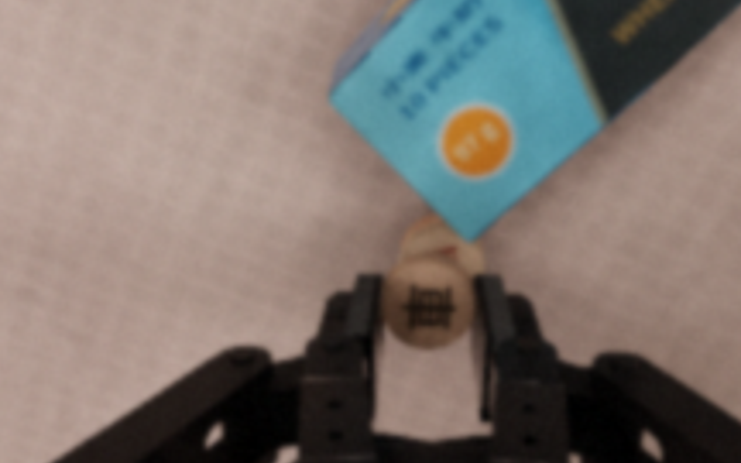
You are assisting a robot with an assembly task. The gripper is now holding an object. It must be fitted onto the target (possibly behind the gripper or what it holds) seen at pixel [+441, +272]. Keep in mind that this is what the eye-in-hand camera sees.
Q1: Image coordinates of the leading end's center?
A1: [427, 293]
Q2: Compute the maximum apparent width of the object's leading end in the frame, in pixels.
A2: 91 px
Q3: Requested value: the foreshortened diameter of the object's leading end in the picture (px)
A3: 85 px
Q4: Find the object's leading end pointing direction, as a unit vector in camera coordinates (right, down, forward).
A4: [0.06, -0.37, 0.93]
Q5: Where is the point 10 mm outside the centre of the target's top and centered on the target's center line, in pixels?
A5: [441, 285]
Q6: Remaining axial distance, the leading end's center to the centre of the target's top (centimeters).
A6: Hard to tell at this size: roughly 1.30 to 3.60 cm. A closer look would help.
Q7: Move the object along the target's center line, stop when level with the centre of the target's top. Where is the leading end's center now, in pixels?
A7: [428, 271]
